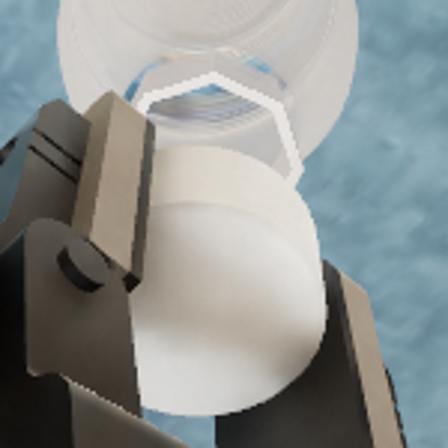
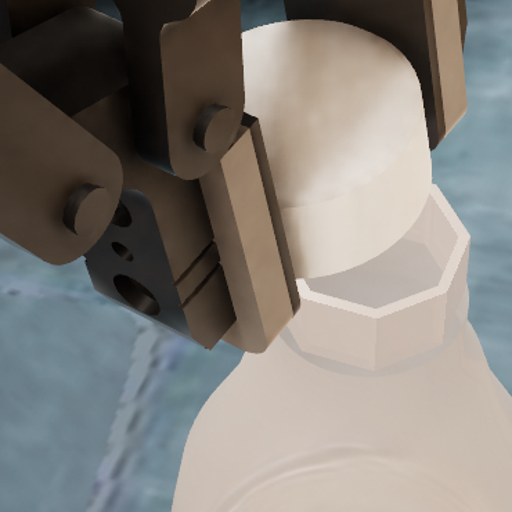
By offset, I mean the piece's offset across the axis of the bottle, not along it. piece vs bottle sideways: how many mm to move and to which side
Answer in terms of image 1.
2 mm, right

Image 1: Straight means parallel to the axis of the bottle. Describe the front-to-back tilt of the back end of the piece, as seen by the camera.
Leaning away from the camera

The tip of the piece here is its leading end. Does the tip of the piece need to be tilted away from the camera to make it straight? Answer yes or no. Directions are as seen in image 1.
yes

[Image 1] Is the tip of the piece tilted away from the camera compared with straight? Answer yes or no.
no

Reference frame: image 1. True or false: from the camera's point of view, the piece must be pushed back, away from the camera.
False

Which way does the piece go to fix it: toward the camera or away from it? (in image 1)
Toward the camera, 8 mm.
